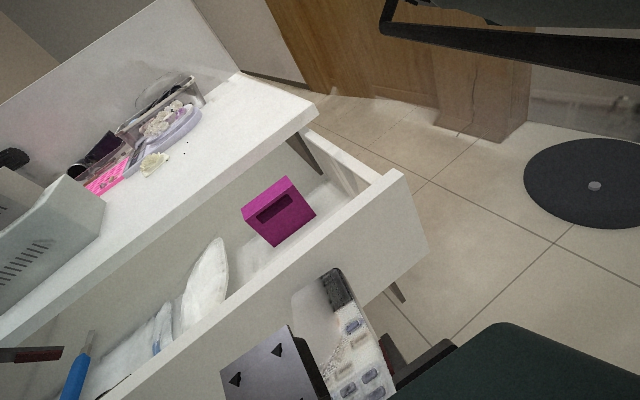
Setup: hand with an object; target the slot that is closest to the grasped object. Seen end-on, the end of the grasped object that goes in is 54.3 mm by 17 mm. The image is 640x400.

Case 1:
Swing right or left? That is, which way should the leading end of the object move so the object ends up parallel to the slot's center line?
left
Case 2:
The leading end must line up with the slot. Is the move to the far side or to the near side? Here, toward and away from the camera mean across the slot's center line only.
far side
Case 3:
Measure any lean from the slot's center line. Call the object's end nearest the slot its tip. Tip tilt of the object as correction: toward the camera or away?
As correction, the tip should be tilted 18° toward the camera.
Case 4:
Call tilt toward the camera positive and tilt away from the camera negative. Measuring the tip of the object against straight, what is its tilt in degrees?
-18°
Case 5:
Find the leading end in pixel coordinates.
(317, 285)
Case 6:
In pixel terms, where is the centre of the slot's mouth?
(274, 208)
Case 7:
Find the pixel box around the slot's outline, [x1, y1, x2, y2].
[254, 192, 293, 224]
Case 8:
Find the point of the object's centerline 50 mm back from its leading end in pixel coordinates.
(330, 325)
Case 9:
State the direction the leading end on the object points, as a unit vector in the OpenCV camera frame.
[-0.20, -0.29, 0.94]
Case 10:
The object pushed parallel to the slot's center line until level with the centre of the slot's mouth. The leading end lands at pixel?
(273, 203)
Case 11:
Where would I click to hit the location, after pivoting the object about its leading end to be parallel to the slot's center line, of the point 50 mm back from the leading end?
(342, 332)
